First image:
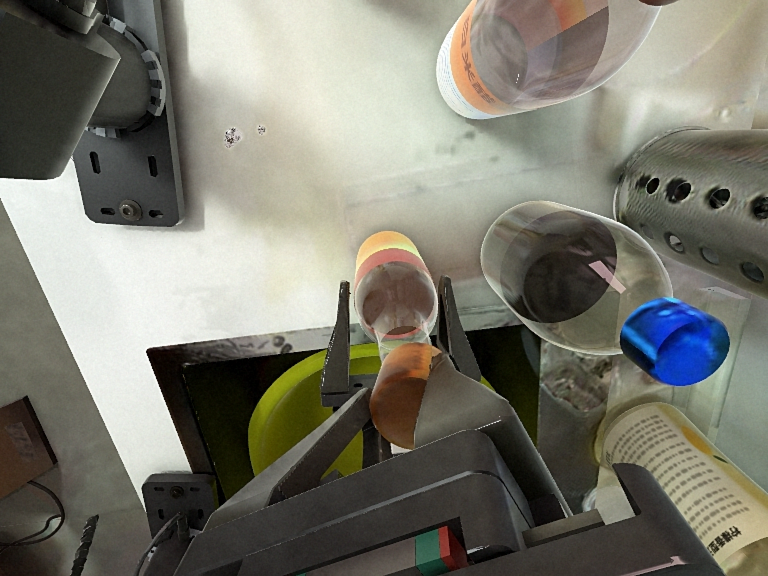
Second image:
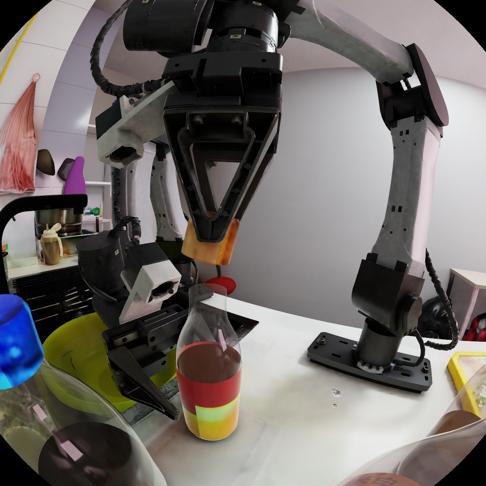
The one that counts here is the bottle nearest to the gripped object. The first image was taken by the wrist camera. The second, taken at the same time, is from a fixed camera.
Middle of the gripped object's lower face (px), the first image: (416, 377)
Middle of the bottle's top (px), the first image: (405, 349)
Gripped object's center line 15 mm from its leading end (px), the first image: (414, 394)
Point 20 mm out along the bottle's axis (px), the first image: (410, 373)
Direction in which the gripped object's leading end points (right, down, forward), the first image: [0.14, -0.23, 0.96]
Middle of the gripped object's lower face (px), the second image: (205, 257)
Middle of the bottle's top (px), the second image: (207, 289)
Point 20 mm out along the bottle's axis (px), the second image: (207, 261)
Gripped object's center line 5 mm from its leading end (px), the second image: (207, 249)
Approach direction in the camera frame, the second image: [-0.05, 0.99, 0.16]
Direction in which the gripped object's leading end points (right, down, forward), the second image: [-0.27, 0.96, 0.07]
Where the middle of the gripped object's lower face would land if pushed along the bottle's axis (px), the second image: (205, 290)
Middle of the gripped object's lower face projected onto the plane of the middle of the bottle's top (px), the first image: (410, 350)
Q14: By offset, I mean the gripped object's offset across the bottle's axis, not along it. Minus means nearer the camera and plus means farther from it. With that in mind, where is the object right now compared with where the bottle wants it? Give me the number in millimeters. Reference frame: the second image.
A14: -1.7 mm
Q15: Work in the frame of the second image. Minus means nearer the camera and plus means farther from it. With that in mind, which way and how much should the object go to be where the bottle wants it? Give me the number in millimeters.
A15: +1.7 mm
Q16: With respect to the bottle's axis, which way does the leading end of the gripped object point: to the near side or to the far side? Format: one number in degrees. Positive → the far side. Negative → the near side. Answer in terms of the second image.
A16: -3
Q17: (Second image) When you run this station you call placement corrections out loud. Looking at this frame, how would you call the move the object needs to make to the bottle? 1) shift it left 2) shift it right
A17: 2
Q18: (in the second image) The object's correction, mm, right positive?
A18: 1.8 mm
